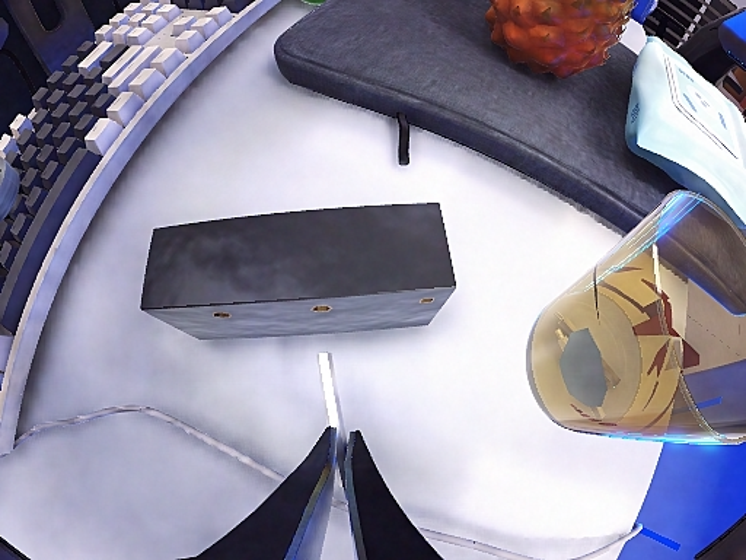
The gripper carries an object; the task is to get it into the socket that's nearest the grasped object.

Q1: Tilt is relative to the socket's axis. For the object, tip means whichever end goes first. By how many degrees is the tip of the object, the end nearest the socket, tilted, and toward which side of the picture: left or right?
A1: 5.5° to the left
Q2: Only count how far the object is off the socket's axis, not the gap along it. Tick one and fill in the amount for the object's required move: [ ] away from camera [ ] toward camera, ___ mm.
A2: Toward camera, 6 mm
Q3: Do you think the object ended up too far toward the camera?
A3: No
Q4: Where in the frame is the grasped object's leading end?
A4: [323, 354]
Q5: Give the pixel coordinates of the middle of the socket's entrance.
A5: [321, 308]
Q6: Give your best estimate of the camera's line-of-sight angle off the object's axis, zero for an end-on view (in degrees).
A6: 78.2°
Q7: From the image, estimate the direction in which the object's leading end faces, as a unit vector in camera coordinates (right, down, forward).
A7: [-0.19, -0.90, 0.39]
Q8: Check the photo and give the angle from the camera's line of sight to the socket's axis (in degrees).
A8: 73.1°
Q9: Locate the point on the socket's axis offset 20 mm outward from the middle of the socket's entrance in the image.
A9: [324, 368]
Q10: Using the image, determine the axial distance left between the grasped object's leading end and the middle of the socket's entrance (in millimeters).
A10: 14 mm
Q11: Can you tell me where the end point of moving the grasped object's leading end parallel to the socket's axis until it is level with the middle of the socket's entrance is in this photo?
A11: [321, 314]
